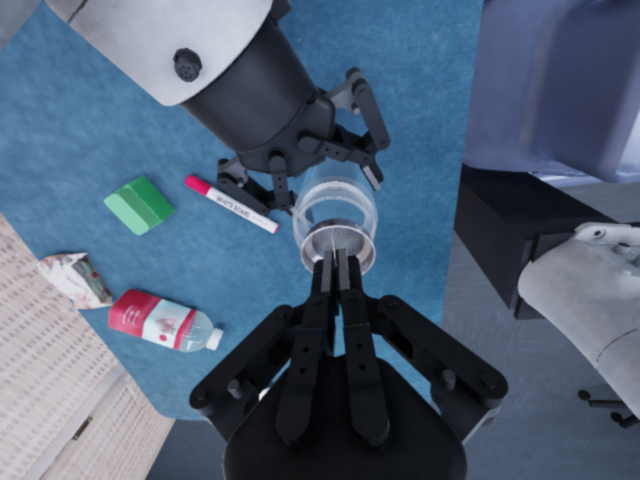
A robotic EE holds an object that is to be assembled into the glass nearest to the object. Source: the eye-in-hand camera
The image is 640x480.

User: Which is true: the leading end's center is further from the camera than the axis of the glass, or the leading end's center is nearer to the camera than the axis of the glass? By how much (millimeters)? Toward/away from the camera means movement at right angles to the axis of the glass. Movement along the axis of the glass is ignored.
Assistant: nearer, 0.1 mm

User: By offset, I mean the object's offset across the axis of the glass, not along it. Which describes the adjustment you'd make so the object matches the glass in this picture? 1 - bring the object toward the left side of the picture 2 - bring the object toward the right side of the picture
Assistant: 1

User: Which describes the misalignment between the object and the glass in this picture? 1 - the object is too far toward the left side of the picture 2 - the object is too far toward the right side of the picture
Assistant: 2

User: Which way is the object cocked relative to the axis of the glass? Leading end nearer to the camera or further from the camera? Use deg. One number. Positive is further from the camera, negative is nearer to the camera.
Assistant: -8

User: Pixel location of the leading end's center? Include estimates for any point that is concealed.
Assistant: (337, 242)

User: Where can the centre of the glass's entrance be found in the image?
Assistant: (333, 233)

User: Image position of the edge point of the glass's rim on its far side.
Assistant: (332, 263)

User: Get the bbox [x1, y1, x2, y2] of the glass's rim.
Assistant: [297, 200, 370, 263]

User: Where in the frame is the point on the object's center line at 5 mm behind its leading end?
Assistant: (337, 246)

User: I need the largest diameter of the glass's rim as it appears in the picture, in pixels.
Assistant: 73 px

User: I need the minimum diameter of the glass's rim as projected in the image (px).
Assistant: 63 px

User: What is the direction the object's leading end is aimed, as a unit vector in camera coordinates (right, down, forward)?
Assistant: [0.06, -0.63, 0.78]

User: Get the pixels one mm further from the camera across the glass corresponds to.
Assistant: 1.1

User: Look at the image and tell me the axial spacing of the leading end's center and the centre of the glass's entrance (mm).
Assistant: 12.4 mm

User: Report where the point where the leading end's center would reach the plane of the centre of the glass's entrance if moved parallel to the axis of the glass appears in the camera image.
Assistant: (338, 233)
